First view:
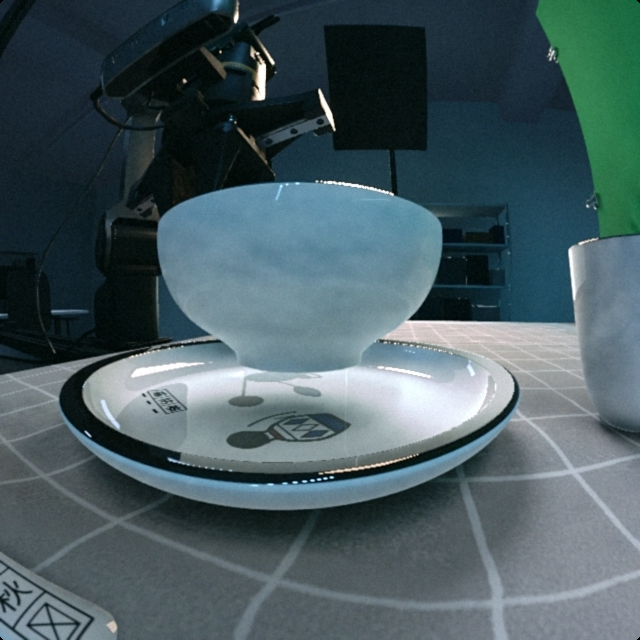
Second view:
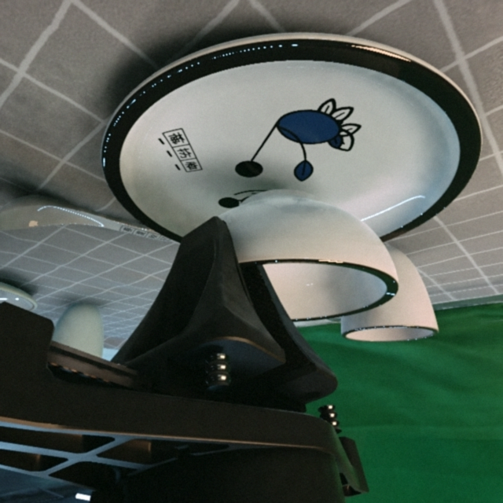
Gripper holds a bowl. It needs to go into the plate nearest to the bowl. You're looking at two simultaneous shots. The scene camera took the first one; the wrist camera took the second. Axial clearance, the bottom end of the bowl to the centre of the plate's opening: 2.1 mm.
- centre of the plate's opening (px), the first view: (286, 361)
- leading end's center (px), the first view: (299, 360)
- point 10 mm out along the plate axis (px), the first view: (285, 338)
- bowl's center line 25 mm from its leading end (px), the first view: (299, 299)
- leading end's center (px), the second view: (280, 212)
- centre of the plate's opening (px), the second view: (281, 199)
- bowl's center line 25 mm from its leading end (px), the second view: (282, 251)
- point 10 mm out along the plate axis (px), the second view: (282, 215)
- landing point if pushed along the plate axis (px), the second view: (280, 209)
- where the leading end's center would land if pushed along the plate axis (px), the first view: (299, 365)
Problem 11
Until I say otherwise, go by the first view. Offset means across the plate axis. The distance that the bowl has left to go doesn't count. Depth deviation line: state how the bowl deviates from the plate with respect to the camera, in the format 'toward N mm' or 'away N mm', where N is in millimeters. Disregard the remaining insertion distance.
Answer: toward 9.9 mm
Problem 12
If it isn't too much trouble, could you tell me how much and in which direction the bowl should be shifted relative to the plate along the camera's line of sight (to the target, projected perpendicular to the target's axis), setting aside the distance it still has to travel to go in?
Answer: 9.9 mm away from the camera
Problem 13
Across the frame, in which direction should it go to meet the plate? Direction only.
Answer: left
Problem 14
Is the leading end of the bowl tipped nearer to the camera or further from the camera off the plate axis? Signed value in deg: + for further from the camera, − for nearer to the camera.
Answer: -1
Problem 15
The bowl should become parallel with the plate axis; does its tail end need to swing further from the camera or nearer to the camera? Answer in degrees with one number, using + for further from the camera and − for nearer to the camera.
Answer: -1
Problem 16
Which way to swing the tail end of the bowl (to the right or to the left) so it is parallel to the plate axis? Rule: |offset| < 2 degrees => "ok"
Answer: ok
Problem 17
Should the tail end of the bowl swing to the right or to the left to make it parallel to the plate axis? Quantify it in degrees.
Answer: 1 degree left
